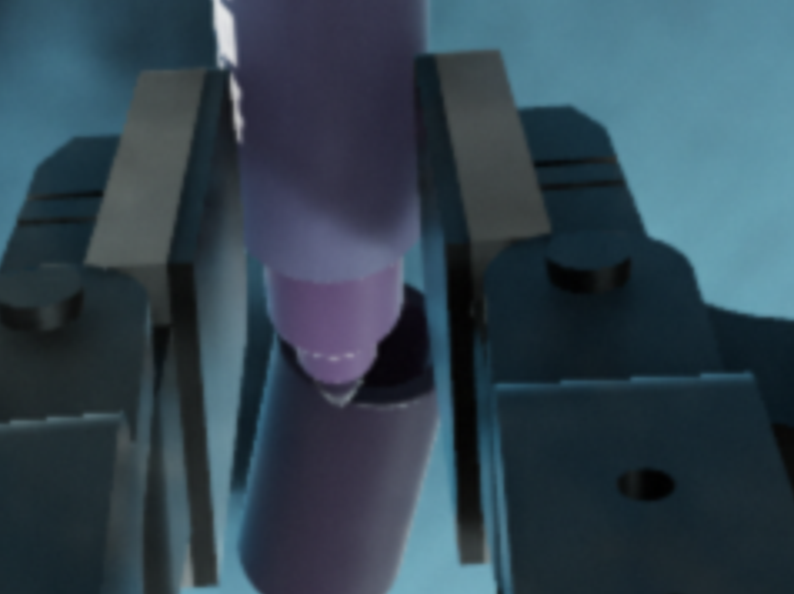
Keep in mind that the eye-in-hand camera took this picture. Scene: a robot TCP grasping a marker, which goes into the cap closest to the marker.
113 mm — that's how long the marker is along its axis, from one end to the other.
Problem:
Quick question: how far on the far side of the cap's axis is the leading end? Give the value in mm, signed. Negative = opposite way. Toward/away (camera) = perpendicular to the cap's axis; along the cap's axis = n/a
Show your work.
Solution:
Leading end at [339, 398], cap at [368, 335]
Gap along the axis ≈ 0.8 mm
Pushed straight in, it lands at [337, 405]
Its miss has a component of 75.0 px closer to the camera
Scale that way ≈ 7.87 px/mm
Offset = 75.0 / 7.87 = 9.5 mm
Answer: -9.5
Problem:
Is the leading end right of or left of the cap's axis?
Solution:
Left
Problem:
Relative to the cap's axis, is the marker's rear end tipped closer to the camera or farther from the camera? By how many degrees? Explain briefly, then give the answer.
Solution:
Leading end at [339, 398]
30 mm back along its center line: [329, 171]
If it were straight, that would be at [394, 150]
The difference has a component of 28.8 px closer to the camera
At about 7.81 px/mm, that's 28.8 / 7.81 = 3.7 mm
Its rear end leans asin(3.7 / 30) = 7° that way, so its leading end points farther from the camera
Answer: Closer, 7 degrees
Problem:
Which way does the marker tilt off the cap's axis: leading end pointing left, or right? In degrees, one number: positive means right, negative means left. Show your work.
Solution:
Leading end at [339, 398]
30 mm back along its center line: [329, 171]
If it were straight, that would be at [394, 150]
The difference has a component of 58.7 px left
At about 11.93 px/mm, that's 58.7 / 11.93 = 4.9 mm
Its rear end leans asin(4.9 / 30) = 9° that way, so its leading end points right
Answer: 9
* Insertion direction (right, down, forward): [-0.19, 0.84, 0.51]
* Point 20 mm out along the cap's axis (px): [404, 178]
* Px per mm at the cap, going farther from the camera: 7.5
